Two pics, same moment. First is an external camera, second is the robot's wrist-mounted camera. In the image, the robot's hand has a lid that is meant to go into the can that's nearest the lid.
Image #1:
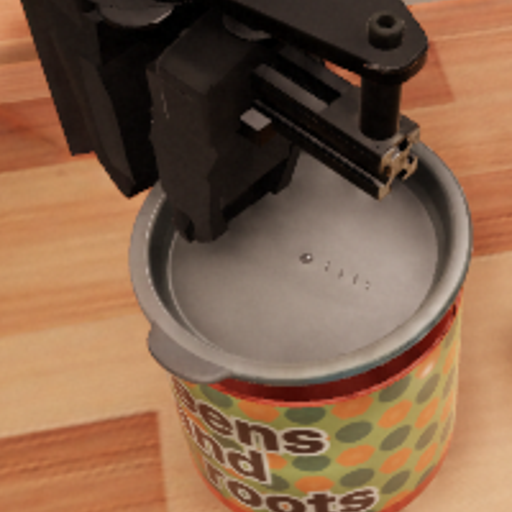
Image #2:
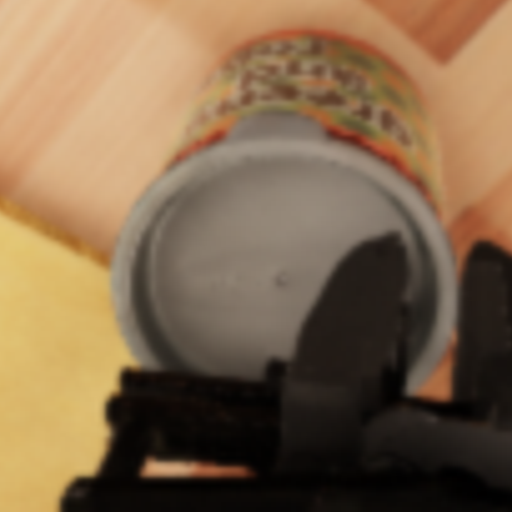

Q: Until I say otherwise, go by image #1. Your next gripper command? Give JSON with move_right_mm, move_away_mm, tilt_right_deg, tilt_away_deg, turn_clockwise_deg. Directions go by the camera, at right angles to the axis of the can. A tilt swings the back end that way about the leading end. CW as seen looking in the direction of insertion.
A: {"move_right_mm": -0.2, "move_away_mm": -0.1, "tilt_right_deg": 3, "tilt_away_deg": 2, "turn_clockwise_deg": 0}
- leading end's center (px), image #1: (303, 255)
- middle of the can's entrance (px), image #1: (305, 273)
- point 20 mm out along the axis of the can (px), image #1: (297, 204)
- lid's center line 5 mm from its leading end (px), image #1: (300, 239)
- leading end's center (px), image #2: (287, 279)
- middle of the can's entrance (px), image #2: (290, 264)
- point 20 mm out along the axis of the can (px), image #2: (281, 322)
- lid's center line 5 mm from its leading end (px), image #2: (285, 292)
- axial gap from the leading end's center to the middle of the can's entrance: 5.5 mm
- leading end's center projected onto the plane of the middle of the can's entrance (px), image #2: (290, 264)
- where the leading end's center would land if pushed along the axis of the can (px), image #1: (305, 273)
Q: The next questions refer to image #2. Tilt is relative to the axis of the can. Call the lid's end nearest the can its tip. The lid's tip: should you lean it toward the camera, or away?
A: toward
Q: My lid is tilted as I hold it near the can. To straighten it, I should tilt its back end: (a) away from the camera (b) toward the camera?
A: a
